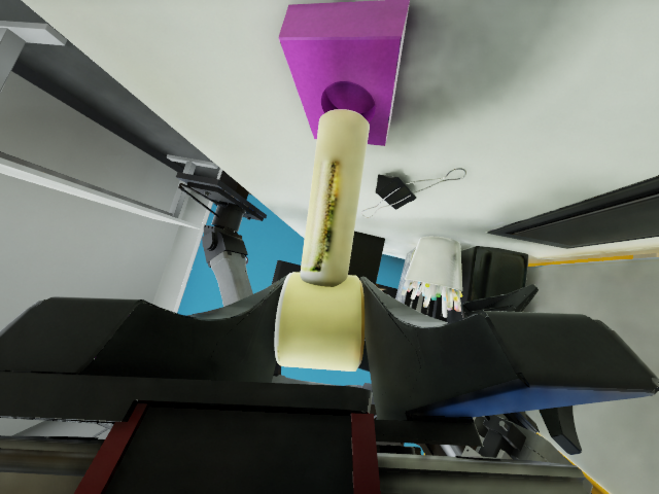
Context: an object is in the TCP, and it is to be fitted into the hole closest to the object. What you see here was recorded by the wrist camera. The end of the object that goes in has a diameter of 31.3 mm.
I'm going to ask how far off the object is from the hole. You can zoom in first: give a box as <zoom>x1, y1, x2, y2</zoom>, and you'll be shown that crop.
<zoom>220, 30, 510, 320</zoom>
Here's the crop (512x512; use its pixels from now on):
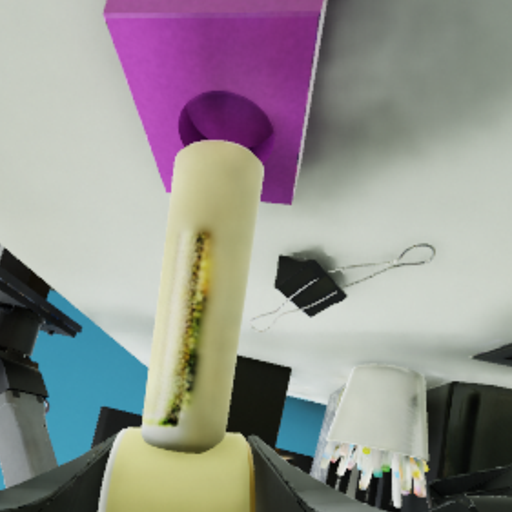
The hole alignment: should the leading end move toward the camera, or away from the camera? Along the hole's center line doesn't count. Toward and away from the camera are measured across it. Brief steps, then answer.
Leading end at (218, 161), hole at (225, 137)
Gap along the axis ≈ 11.9 mm
Pushed straight in, it lands at (225, 131)
Its miss has a component of 6.2 px toward the camera
Scale that way ≈ 2.31 px/mm
Offset = 6.2 / 2.31 = 2.7 mm
So: Away
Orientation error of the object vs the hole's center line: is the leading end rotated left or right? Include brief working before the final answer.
Leading end at (218, 161)
50 mm back along its center line: (204, 306)
If it were straight, that would be at (184, 295)
The difference has a component of 23.6 px right
At about 2.9 px/mm, that's 23.6 / 2.9 = 8.1 mm
Its back end leans asin(8.1 / 50) = 9° that way, so its leading end points left
So: Left
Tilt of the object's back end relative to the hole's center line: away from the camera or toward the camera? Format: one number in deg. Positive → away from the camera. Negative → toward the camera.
13
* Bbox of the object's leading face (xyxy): [176, 136, 260, 181]
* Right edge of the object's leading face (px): (259, 166)
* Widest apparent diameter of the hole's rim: 99 px
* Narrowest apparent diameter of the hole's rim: 80 px
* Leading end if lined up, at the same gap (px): (218, 167)
